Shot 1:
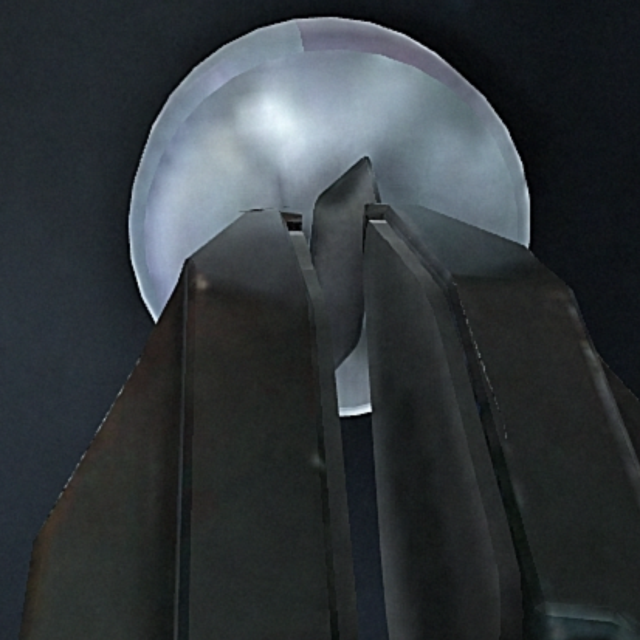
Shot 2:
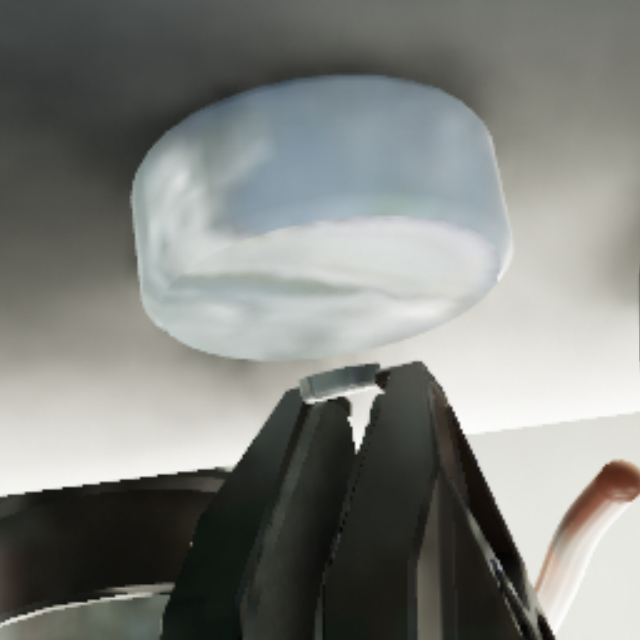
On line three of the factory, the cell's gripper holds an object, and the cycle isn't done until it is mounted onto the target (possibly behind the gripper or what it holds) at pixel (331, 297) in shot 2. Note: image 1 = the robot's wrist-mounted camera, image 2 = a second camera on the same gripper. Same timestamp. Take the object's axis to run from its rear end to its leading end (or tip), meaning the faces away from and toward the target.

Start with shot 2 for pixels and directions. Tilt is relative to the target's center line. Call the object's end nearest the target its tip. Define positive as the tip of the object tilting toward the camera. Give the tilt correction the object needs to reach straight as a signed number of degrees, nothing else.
-16.8

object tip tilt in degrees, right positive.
-6.6

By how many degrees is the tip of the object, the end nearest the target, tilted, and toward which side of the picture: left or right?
6.6° to the left

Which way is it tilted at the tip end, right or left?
left
